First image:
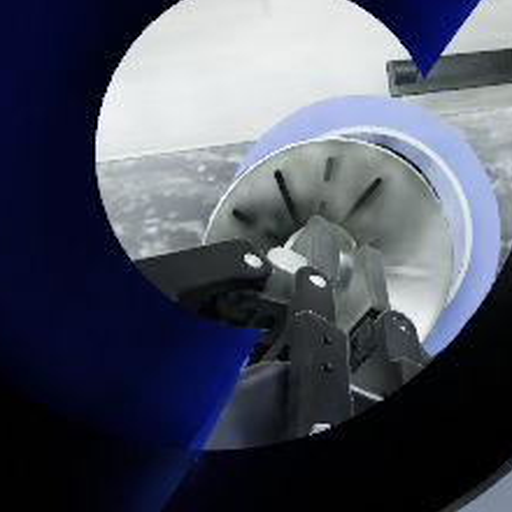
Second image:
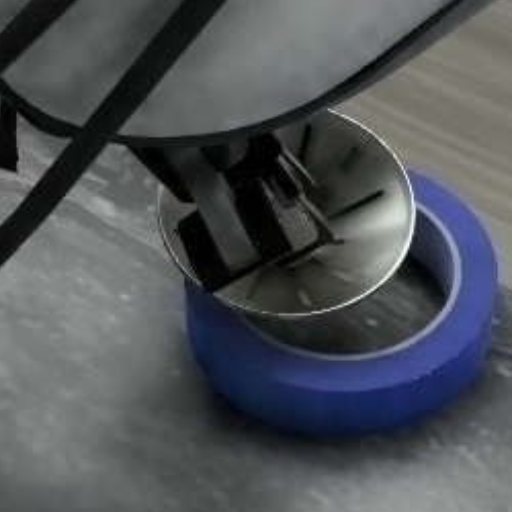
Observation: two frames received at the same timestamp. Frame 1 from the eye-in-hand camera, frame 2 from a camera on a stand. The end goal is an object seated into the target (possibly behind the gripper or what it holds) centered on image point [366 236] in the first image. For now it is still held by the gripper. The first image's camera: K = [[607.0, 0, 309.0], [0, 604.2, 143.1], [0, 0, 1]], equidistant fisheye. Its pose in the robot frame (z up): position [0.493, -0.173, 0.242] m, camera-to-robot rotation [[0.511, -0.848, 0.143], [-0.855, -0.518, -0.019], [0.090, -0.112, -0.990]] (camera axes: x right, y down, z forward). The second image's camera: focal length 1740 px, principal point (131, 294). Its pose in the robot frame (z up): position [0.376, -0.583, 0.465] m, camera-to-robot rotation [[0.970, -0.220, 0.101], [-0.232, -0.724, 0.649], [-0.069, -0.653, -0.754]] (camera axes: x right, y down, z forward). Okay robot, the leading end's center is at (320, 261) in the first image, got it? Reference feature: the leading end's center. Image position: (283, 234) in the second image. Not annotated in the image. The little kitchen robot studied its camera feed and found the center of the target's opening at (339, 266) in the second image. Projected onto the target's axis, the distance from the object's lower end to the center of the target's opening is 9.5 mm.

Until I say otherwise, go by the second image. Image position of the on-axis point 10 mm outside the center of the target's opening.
(340, 246)

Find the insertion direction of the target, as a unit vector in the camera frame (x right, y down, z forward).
[0.07, 0.65, 0.75]

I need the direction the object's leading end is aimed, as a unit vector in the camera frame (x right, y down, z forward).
[0.02, 0.52, 0.86]

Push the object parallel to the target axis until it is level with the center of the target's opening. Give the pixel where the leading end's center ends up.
(283, 253)

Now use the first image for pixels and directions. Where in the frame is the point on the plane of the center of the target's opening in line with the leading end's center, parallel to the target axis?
(317, 259)

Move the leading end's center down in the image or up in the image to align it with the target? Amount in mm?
up, 8.1 mm

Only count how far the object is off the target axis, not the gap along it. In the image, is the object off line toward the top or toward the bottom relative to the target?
Toward the bottom

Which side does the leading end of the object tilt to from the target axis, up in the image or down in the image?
up

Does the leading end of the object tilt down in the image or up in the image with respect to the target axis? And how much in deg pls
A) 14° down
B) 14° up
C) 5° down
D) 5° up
D

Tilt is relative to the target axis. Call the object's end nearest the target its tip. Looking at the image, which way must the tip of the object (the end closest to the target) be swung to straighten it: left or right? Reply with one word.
right

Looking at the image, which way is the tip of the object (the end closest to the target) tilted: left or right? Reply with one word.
left

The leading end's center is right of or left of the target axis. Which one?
left

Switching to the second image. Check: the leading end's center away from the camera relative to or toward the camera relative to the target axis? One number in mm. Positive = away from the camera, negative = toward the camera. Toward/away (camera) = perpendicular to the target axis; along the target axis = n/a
5.8

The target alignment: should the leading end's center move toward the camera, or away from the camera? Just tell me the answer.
toward

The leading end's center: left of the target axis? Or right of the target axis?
left

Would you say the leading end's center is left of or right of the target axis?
left
